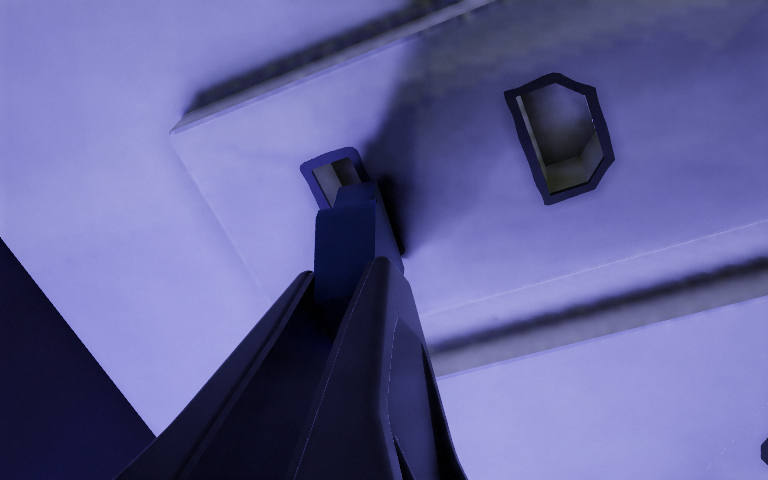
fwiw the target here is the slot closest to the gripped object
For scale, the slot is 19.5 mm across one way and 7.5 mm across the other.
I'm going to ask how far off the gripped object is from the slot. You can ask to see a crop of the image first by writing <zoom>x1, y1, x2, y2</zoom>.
<zoom>270, 120, 470, 320</zoom>
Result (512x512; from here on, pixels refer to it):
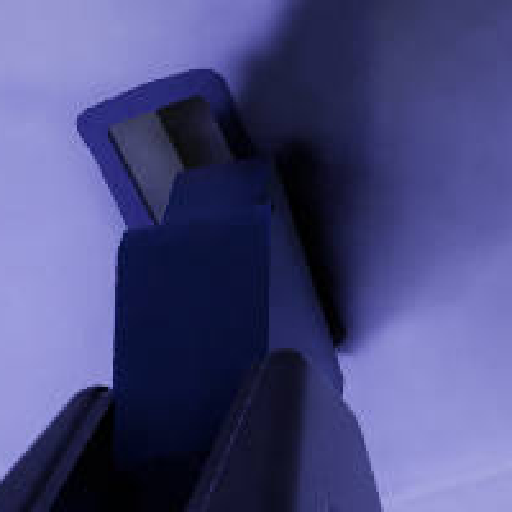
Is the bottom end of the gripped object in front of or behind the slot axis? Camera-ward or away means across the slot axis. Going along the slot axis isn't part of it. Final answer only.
Behind
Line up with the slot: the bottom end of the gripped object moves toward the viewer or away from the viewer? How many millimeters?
Toward, 1 mm
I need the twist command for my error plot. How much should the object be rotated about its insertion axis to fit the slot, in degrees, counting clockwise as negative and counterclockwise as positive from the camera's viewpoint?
7.9°
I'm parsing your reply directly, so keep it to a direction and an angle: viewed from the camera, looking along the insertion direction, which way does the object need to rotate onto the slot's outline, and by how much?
counterclockwise 7.9°
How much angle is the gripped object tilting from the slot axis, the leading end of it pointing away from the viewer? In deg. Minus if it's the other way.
-1.2
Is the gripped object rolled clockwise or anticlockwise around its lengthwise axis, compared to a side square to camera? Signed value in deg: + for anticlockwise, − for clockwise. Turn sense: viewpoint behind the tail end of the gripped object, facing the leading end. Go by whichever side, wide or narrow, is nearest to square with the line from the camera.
26.7
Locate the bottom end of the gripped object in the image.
[262, 280]
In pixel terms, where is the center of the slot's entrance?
[213, 231]
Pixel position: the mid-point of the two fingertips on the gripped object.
[210, 399]
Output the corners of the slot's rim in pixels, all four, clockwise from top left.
[101, 127], [202, 91], [318, 329], [221, 359]
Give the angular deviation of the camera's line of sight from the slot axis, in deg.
30.4°
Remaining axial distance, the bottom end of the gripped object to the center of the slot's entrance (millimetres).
2 mm
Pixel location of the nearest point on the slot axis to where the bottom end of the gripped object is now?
[208, 247]
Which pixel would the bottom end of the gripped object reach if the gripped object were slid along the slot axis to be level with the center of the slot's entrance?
[266, 263]
